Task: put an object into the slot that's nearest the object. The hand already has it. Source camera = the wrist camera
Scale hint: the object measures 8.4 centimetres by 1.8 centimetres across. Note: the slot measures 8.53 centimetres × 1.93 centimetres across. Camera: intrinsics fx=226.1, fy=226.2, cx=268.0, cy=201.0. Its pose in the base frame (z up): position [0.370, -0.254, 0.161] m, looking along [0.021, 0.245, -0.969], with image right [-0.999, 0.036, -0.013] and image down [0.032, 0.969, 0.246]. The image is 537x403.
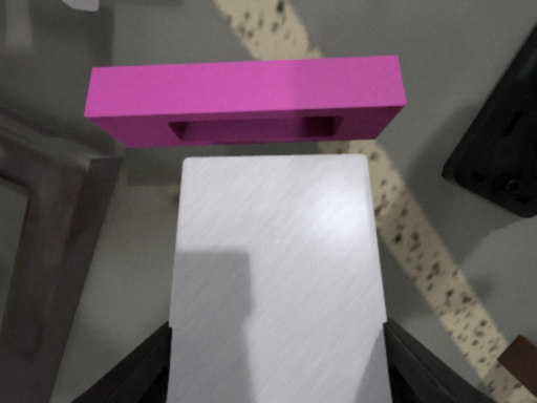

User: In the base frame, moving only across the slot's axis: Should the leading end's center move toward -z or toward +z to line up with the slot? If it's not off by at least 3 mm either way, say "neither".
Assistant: neither
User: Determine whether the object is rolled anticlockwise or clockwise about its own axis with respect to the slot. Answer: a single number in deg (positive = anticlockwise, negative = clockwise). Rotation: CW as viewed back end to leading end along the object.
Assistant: 0
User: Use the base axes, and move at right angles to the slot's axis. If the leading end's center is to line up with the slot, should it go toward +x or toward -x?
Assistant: +x
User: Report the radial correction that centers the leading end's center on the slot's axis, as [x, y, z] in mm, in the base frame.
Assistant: [8.5, 0.8, -1.6]
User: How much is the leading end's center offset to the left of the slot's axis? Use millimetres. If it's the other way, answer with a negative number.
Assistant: -8.4
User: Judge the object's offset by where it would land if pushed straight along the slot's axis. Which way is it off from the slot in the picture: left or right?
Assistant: Right
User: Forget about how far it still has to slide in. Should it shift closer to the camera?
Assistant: No
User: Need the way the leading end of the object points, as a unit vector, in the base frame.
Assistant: [-0.02, -0.88, -0.47]
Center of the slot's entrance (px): [256, 129]
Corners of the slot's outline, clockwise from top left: [165, 121], [345, 115], [334, 136], [181, 141]
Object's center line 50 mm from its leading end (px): [275, 268]
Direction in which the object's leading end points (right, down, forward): [-0.01, -0.97, 0.24]
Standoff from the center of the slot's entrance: 18.6 mm
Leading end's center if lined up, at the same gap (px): [256, 163]
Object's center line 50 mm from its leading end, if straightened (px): [277, 268]
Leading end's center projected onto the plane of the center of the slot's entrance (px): [272, 127]
